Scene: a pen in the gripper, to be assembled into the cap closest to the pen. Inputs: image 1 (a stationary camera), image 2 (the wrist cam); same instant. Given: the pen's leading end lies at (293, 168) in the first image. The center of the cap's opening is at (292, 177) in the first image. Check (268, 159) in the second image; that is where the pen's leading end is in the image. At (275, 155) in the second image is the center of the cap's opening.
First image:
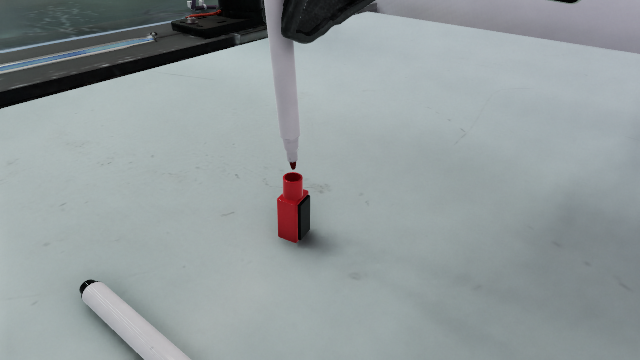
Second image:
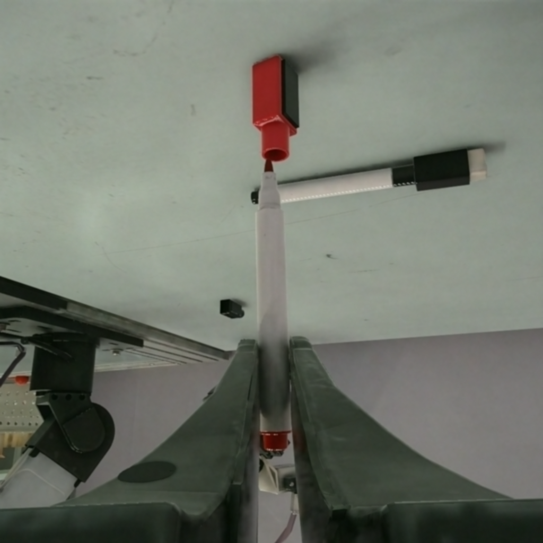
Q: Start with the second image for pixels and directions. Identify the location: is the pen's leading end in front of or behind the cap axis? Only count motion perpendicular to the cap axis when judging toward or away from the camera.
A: In front
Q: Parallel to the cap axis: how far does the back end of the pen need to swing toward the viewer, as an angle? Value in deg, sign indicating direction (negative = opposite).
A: 5
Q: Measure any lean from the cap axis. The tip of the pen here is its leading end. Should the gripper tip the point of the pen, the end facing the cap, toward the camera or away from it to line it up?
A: Away from it
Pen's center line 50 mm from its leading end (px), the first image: (283, 62)
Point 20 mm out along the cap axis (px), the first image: (292, 138)
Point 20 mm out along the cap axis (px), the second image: (276, 210)
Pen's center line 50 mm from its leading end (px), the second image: (272, 312)
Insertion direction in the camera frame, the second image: [-0.01, -0.95, 0.31]
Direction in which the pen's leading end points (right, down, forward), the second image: [-0.03, -0.97, 0.22]
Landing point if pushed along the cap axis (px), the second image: (268, 152)
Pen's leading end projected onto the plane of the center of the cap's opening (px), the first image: (293, 173)
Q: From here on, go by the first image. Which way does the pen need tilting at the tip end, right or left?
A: Left
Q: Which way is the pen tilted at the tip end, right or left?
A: Right
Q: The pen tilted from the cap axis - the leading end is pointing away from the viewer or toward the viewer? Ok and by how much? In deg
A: Away, 3°
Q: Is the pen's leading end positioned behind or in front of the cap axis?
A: Behind
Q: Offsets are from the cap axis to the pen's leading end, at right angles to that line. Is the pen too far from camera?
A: Yes
